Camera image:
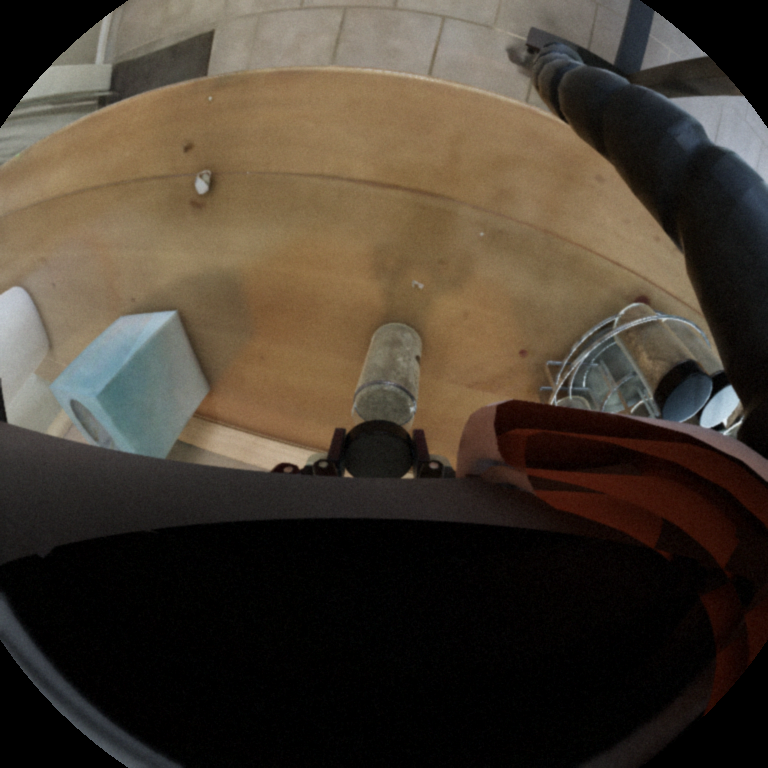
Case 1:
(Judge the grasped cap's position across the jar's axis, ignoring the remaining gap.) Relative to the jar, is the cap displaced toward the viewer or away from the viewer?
Away from the viewer
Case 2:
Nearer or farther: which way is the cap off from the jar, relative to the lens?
Farther
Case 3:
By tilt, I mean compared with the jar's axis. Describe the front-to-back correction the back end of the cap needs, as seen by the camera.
Leaning away from the camera
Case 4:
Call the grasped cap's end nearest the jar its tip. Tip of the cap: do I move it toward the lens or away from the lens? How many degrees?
Toward the lens, 13°
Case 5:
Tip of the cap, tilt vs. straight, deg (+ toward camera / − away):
-13°
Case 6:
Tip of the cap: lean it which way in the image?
Right
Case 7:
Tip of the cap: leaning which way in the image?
Left
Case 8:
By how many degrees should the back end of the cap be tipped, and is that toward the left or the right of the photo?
8°, toward the left.
